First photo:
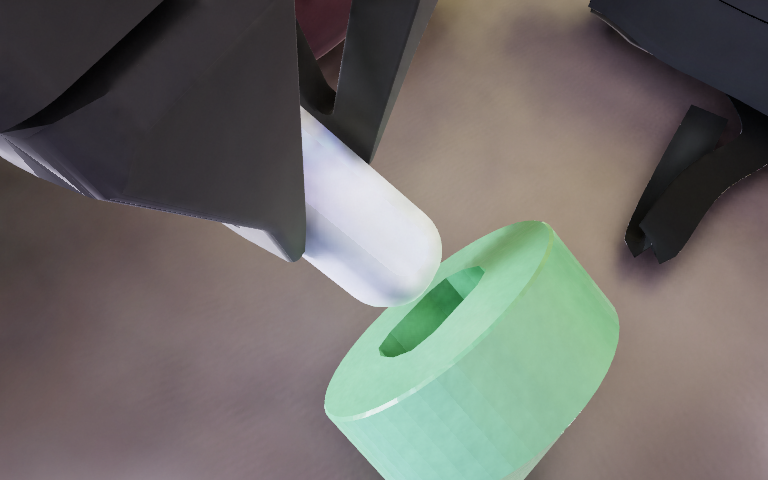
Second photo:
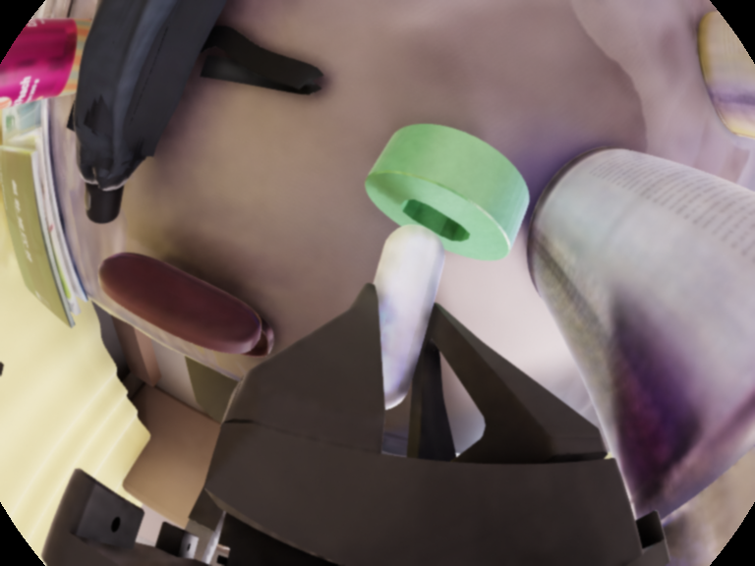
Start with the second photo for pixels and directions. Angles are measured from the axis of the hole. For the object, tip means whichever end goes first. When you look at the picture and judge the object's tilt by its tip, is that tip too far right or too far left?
The tip is too far left.
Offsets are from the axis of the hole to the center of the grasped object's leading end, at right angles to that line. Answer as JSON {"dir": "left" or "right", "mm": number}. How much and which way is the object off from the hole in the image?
{"dir": "left", "mm": 4}
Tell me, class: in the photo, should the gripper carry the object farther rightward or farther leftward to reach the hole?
It should carry it farther rightward.
